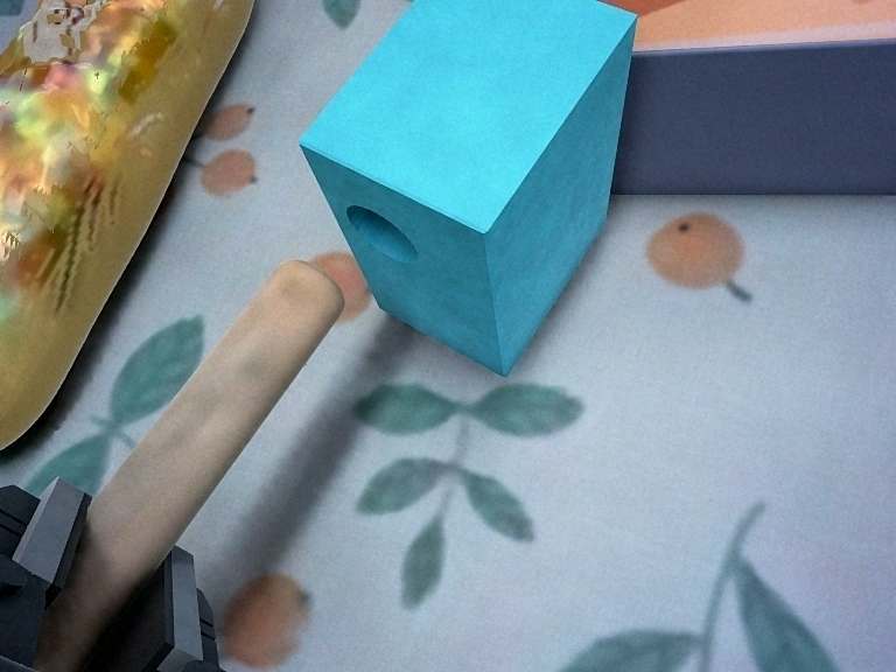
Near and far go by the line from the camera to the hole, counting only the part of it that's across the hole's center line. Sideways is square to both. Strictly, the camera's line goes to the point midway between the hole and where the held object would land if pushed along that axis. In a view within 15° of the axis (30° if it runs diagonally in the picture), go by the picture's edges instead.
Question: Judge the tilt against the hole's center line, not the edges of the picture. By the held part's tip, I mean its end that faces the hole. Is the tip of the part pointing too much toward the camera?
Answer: No
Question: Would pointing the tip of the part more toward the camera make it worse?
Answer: No
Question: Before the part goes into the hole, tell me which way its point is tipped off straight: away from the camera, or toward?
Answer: Away
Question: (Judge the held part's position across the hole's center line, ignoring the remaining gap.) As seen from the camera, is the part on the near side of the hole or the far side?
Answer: far
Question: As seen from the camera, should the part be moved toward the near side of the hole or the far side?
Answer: near
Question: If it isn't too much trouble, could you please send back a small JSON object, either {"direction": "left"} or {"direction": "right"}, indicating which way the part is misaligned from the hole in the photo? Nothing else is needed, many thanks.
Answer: {"direction": "left"}
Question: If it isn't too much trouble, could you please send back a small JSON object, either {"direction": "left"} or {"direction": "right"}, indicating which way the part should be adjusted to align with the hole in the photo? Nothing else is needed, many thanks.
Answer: {"direction": "right"}
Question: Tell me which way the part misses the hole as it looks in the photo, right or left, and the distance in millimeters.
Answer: Left, 5 millimeters
